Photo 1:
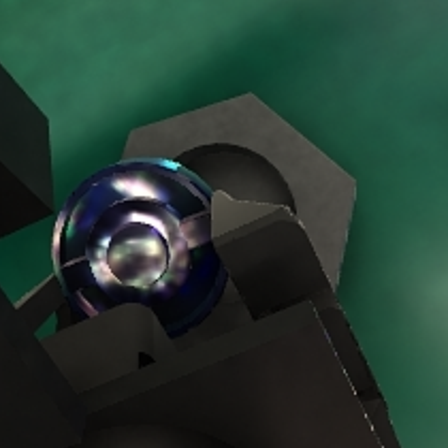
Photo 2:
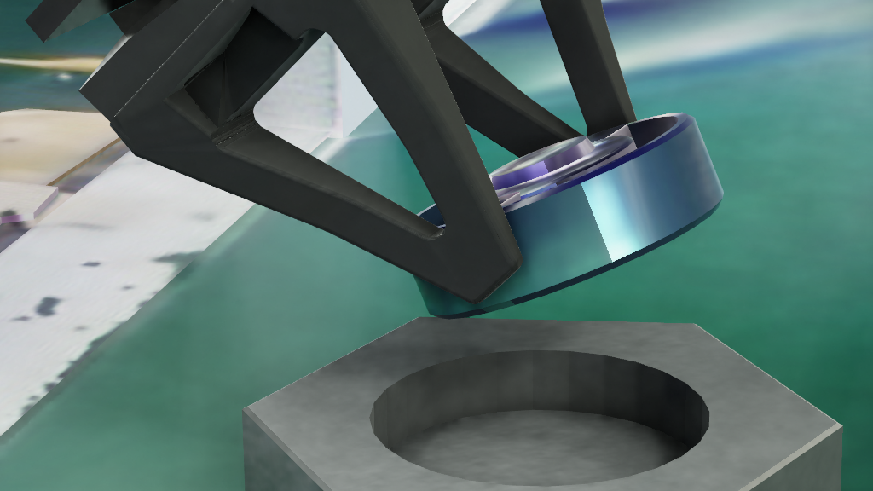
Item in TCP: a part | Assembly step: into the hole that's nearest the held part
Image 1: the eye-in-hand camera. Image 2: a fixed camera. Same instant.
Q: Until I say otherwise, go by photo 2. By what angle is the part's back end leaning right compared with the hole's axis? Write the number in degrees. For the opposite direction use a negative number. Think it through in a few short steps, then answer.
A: Leading end at [577, 258]
20 mm back along its center line: [541, 168]
If it were straight, that would be at [578, 165]
The difference has a component of 36.6 px left
At about 4.93 px/mm, that's 36.6 / 4.93 = 7.4 mm
Its back end leans asin(7.4 / 20) = 22° that way, so its leading end points right
Answer: -22
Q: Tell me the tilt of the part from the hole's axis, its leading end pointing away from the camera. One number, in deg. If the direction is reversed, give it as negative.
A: -12
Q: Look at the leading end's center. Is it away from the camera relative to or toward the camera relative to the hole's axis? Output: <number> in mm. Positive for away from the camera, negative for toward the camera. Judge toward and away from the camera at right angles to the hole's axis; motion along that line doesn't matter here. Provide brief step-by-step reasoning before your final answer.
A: Photo 2: leading end at [577, 258], hole at [539, 414]
Photo 1: leading end at [147, 239], hole at [215, 218]
Let g be the gap along the axis, d the offset away from photo 2's camera, and s the offset to the right in photo 2
s ≈ 7.7 mm
In photo 2 it looks 32.0 mm out along the axis: 0.92 g + 0.4 d = 32.0
In photo 1 it looks 23.9 mm across the axis (down is positive): 1.0 d = 23.9
Solving: g = 24.4 mm, d = 23.9 mm
Answer: 23.9
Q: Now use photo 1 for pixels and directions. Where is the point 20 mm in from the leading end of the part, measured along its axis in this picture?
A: [138, 254]
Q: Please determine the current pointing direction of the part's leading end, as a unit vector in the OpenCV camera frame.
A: [0.15, 0.01, 0.99]
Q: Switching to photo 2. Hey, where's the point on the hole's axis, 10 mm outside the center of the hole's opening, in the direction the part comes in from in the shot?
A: [539, 368]
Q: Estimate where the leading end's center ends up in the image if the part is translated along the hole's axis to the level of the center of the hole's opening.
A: [577, 368]
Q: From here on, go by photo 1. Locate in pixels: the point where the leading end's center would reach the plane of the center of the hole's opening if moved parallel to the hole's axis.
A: [165, 248]
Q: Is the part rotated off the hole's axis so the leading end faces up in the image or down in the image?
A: Up
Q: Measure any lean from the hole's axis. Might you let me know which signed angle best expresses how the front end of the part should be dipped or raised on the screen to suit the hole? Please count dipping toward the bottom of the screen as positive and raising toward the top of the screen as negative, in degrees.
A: +23°
